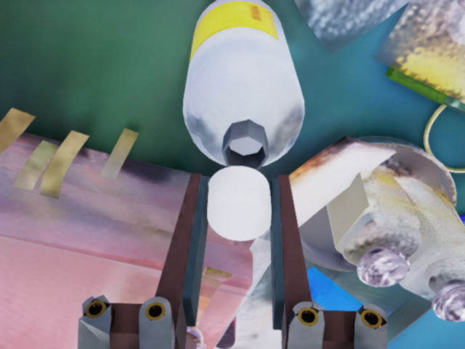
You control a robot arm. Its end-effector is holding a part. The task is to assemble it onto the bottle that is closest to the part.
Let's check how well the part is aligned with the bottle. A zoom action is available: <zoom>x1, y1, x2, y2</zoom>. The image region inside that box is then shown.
<zoom>170, 100, 300, 230</zoom>
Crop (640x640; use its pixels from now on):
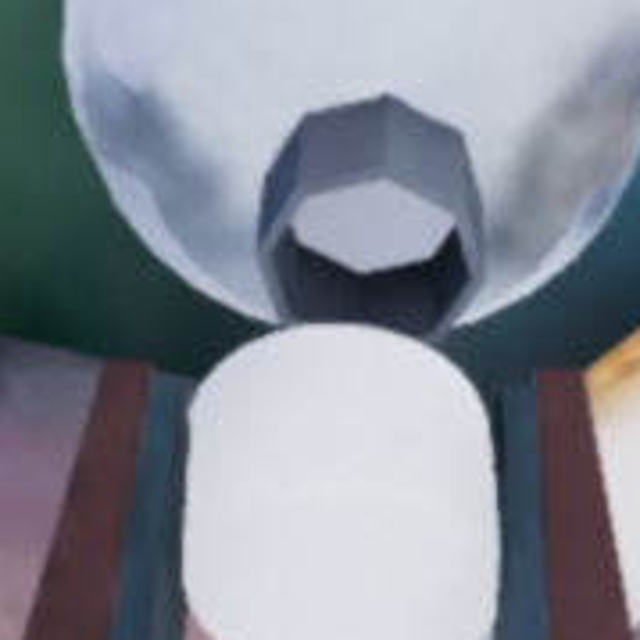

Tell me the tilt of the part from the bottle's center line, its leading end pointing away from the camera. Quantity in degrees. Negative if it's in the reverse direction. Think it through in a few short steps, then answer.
If it were straight, the part would be seen about 38° from end-on
It's seen about 43° from end-on
Its back end leans 43 - 38 = 5° away from the camera, so its leading end points towards the camera
=> -5

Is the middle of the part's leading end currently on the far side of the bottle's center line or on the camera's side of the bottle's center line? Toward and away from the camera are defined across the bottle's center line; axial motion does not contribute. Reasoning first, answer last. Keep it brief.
Leading end at (338, 440), bottle at (369, 267)
Gap along the axis ≈ 24.8 mm
Pushed straight on, it lands at (346, 291)
Its miss has a component of 24.3 px away from the camera
Scale that way ≈ 8.27 px/mm
Offset = 24.3 / 8.27 = 2.9 mm
=> Far side
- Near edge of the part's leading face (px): (343, 323)
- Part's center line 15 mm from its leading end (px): (333, 559)
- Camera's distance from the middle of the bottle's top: 20.6 cm
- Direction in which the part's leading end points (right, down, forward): [0.04, -0.66, 0.75]
